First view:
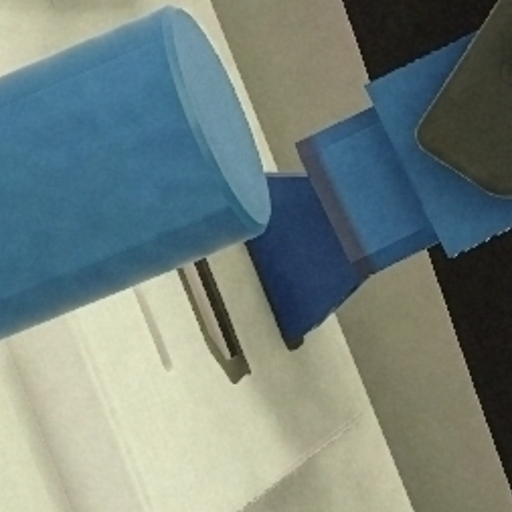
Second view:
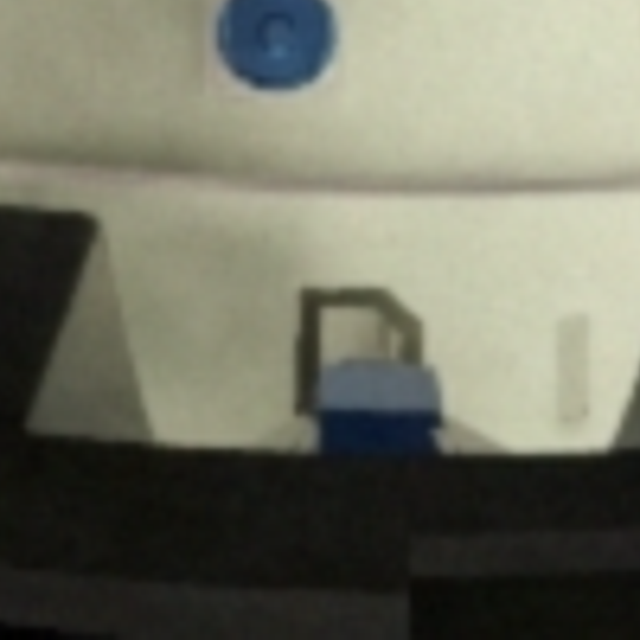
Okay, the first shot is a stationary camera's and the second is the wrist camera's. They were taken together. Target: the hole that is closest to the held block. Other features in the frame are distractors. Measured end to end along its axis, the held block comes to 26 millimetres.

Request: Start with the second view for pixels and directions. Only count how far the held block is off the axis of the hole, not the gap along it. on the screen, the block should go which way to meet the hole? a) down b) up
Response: b
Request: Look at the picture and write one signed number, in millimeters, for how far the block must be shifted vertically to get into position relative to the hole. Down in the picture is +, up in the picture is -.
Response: -2 mm
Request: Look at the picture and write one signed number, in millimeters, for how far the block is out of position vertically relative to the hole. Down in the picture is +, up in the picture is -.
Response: +2 mm
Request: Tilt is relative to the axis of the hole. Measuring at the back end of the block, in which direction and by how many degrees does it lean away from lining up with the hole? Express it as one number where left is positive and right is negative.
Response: +5°
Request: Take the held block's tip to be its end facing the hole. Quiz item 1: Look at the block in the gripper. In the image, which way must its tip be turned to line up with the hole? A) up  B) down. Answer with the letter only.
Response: B
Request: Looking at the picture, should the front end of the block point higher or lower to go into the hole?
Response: lower
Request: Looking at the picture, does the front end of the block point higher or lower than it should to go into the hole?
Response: higher
